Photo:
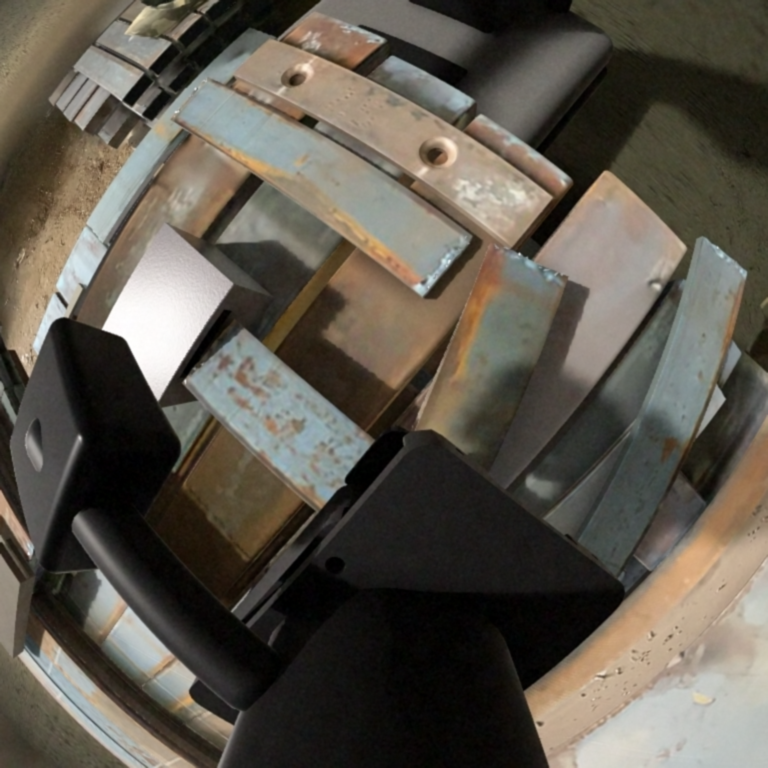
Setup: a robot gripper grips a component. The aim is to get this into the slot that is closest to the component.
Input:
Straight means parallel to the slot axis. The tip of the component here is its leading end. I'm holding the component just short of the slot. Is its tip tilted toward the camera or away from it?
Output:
Away from the camera.
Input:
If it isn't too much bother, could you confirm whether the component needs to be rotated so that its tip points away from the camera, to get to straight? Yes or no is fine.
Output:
No
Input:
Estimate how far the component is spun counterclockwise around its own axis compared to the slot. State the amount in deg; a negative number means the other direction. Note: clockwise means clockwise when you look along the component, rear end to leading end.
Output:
-14
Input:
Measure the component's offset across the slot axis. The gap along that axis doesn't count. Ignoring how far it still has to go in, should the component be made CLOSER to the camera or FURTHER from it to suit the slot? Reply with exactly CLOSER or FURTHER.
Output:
CLOSER
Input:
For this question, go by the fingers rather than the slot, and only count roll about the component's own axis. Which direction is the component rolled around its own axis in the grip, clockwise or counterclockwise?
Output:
Clockwise
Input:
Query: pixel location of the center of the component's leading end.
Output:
[209, 351]
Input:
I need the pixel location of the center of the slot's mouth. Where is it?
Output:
[204, 344]
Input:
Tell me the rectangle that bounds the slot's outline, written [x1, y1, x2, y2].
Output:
[179, 309, 231, 378]
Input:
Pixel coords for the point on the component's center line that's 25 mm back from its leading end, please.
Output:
[240, 381]
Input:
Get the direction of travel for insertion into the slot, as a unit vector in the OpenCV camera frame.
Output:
[-0.76, -0.65, 0.05]
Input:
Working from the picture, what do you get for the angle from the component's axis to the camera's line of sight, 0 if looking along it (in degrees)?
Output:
61
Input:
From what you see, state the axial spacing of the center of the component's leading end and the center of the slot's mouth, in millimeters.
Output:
2.7
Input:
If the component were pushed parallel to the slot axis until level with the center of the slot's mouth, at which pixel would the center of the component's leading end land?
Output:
[205, 348]
